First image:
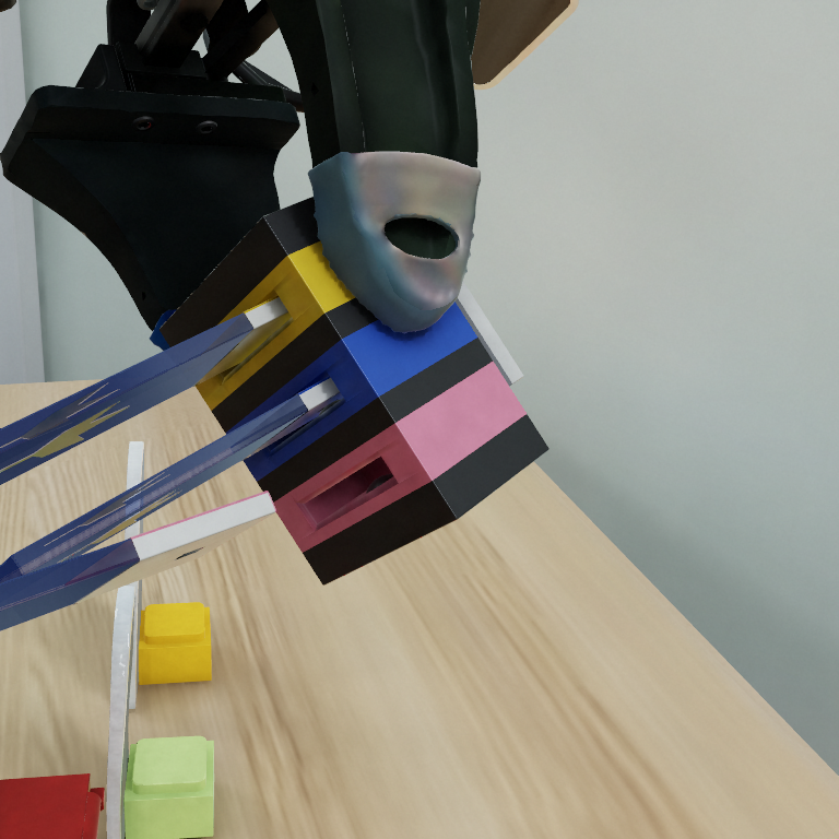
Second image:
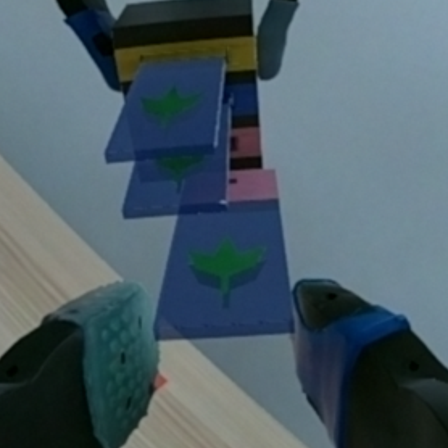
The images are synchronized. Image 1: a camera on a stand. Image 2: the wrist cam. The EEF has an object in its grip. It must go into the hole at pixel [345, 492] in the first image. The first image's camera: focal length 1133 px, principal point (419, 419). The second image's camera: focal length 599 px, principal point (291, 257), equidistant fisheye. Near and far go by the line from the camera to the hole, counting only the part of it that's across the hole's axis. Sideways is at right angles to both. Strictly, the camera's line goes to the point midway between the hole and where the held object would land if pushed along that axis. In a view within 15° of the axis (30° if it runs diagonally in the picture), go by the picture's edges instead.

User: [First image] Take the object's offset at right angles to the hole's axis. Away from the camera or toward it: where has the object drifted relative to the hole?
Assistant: Toward it
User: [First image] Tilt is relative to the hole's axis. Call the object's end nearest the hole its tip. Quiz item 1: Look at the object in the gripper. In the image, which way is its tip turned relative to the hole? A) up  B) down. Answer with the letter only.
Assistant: B
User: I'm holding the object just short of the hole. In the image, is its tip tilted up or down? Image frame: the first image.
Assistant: Down
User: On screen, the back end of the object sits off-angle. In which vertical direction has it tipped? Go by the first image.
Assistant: Up
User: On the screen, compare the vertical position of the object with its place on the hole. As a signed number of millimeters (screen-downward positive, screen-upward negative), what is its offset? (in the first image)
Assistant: -5.5 mm
